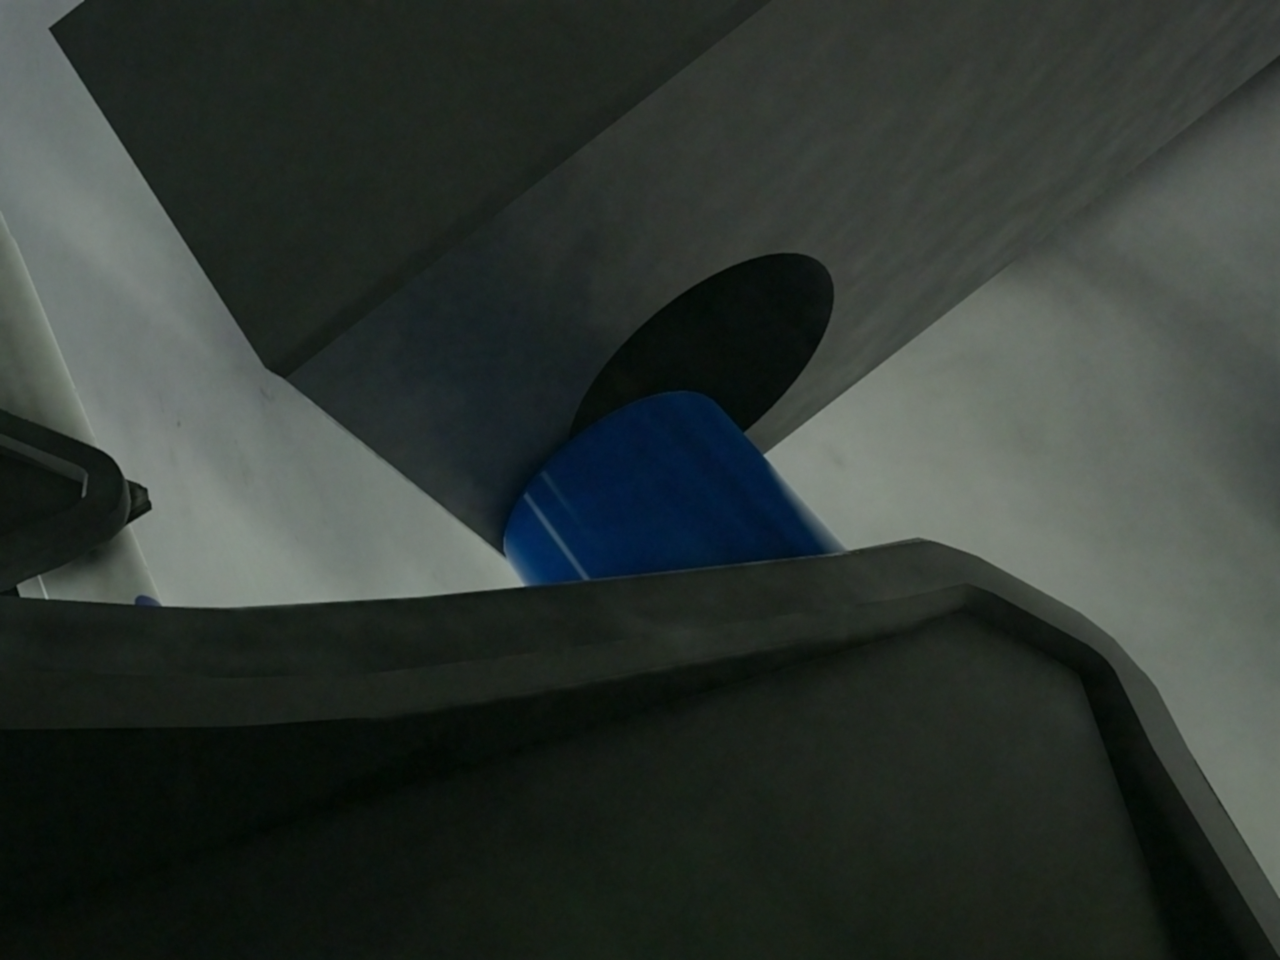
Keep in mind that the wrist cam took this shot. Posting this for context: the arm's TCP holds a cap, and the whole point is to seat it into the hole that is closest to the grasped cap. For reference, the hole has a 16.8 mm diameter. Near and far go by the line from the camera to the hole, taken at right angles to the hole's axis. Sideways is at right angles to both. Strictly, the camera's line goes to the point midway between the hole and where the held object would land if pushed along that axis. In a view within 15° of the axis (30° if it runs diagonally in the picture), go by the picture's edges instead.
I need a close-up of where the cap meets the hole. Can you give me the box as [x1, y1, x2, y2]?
[270, 90, 940, 760]
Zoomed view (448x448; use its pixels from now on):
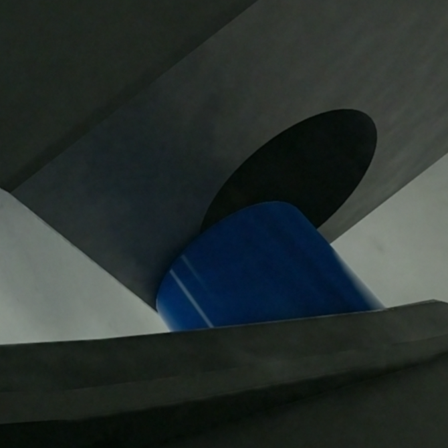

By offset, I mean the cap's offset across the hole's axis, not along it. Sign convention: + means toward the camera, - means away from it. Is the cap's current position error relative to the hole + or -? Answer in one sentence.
The error is -.

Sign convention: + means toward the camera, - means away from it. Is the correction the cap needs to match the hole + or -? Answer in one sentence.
The correction is +.
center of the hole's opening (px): (290, 193)
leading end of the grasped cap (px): (229, 262)
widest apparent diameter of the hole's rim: 218 px
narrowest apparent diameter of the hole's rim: 99 px
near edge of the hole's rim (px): (260, 146)
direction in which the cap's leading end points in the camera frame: [-0.55, -0.71, 0.44]

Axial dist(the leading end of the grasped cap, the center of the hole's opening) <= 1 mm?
yes
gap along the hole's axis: 0.1 mm
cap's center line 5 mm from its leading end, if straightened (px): (264, 308)
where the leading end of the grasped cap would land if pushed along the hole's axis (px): (228, 261)
